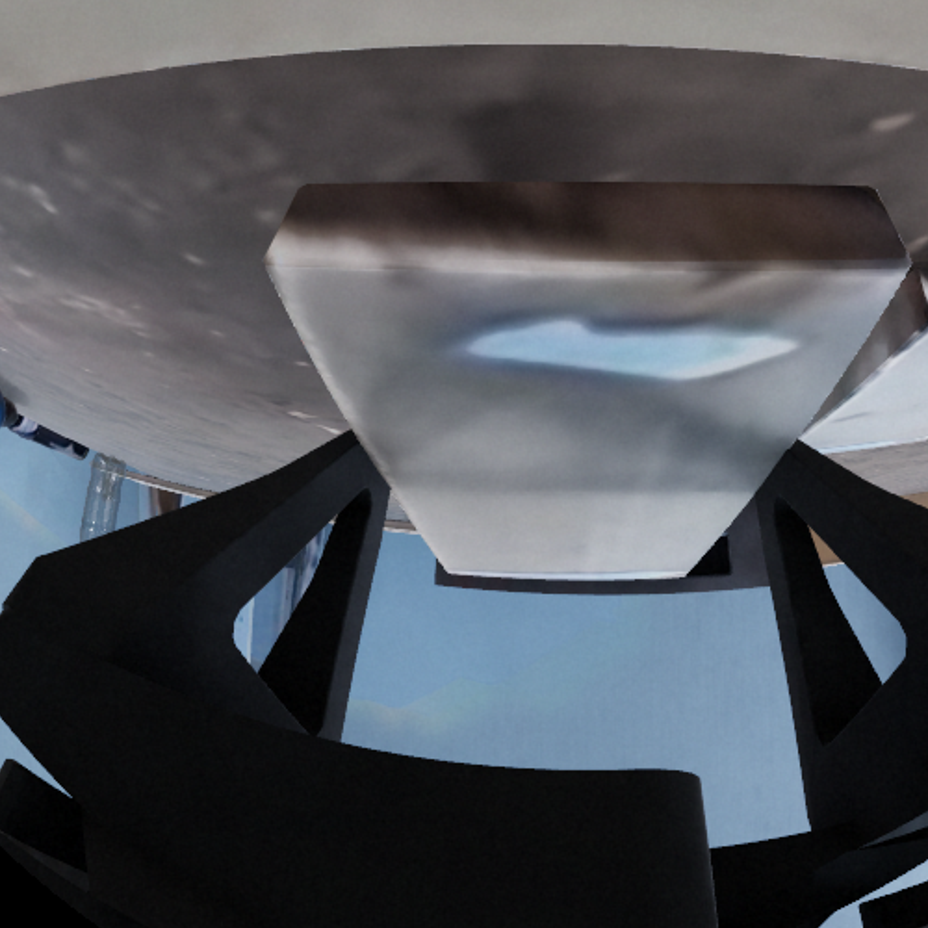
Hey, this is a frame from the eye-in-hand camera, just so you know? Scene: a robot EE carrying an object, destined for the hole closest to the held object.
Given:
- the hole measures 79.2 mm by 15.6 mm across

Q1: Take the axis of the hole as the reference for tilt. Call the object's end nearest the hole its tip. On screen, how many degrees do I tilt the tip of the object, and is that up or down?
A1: 13°, up

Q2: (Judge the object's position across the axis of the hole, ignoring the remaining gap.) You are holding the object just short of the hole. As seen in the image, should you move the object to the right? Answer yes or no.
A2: Yes

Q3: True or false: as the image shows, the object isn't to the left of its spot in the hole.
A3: False

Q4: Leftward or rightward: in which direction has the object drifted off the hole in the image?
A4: Leftward

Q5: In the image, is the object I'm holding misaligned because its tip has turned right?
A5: No

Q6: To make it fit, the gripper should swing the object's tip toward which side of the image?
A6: Right
